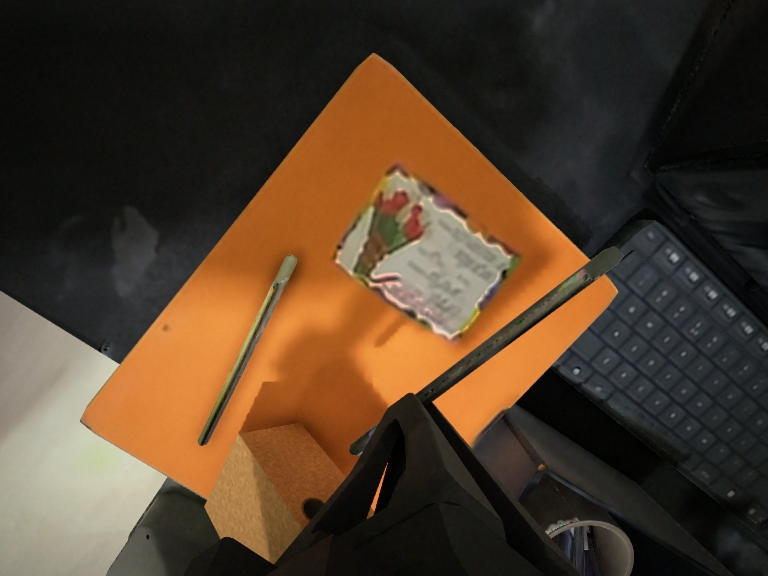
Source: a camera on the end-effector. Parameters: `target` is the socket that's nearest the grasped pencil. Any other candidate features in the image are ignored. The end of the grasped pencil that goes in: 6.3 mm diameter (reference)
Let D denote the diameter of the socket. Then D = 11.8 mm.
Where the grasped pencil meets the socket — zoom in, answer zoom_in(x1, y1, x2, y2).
zoom_in(260, 390, 410, 540)
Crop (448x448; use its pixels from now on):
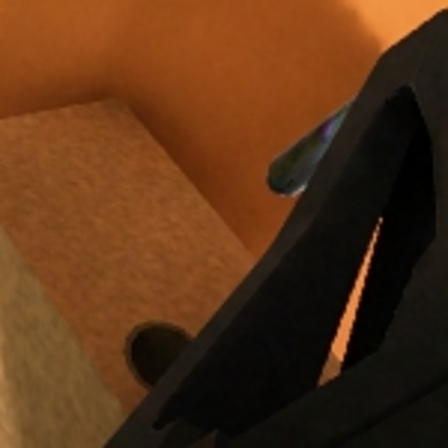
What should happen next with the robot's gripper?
Tilt the grasped pencil's rear end 21 degrees left and 5 degrees away from the camera, pivoting on its leading end. Move the grasped pencil 4.7 mm toward the camera. Then guide it straight in.
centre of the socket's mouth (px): [167, 359]
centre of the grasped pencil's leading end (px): [274, 184]
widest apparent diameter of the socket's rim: 81 px
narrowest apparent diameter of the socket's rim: 60 px
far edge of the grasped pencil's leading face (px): [280, 174]
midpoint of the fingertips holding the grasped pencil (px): [445, 41]
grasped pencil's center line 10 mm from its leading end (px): [321, 148]
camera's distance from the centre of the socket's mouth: 19.5 cm
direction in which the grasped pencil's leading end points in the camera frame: [-0.72, 0.64, 0.27]
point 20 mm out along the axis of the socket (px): [224, 252]
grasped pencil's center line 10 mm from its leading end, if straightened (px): [303, 129]
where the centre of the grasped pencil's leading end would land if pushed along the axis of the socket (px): [188, 345]
